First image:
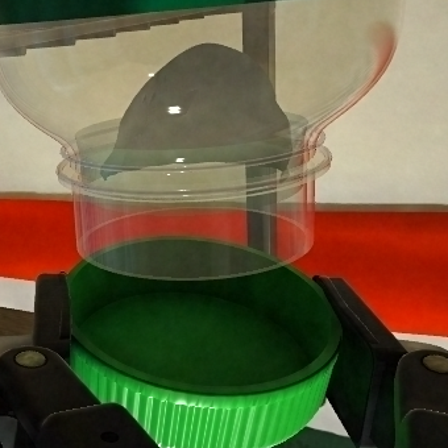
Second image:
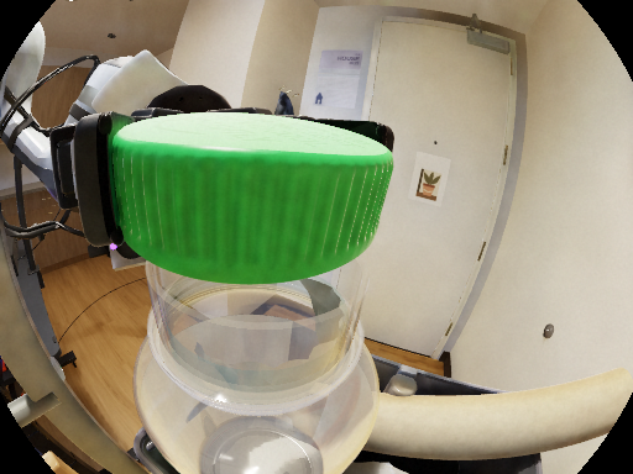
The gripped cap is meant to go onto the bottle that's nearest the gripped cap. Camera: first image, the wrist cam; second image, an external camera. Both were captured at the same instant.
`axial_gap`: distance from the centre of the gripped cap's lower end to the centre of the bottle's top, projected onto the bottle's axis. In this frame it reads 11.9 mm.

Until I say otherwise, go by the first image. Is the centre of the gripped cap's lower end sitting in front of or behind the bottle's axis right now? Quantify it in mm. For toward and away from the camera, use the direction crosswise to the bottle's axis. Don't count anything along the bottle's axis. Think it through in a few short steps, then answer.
The first image: leading end at x=196, y=301, bottle at x=191, y=238
The second image: leading end at x=248, y=195, bottle at x=258, y=253
Let g be the gap along the axis, d the offset away from the first image's camera, and s the offset to the right in the first image
s ≈ 0.4 mm
In the first image it looks 13.4 mm out along the axis: 0.95 g - 0.32 d = 13.4
In the second image it looks -3.5 mm across the axis (right is positive): 0.57 d + 0.82 s = -3.5
Solving: g = 11.8 mm, d = -6.7 mm
Final answer: 6.7 mm in front
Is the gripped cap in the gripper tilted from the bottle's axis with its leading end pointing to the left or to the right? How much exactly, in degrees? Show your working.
Leading end at x=196, y=301
10 mm back along its center line: x=191, y=339
If it were straight, that would be at x=197, y=343
The difference has a component of 6.3 px to the left
At about 4.64 px/mm, that's 6.3 / 4.64 = 1.4 mm
Its tail end leans asin(1.4 / 10) = 8° that way, so its leading end points to the right
Final answer: 8° right
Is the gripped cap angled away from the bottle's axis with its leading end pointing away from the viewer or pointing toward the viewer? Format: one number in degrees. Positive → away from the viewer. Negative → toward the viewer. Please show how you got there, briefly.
Leading end at x=196, y=301
10 mm back along its center line: x=191, y=339
If it were straight, that would be at x=197, y=343
The difference has a component of 3.4 px away from the viewer
At about 2.08 px/mm, that's 3.4 / 2.08 = 1.6 mm
Its tail end leans asin(1.6 / 10) = 9° that way, so its leading end points toward the viewer
Final answer: -9
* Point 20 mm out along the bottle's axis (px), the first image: x=194, y=322
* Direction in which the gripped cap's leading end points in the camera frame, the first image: [0.01, -0.88, -0.48]
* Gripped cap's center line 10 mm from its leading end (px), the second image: x=251, y=153
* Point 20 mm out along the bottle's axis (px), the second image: x=267, y=163
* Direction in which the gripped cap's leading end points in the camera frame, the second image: [-0.18, 0.84, 0.51]
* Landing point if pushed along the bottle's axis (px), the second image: x=245, y=243
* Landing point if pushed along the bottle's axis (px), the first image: x=194, y=249
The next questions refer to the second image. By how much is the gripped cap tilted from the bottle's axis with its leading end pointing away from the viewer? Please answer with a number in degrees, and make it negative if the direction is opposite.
12
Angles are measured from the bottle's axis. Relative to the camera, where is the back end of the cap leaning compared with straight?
Toward the camera
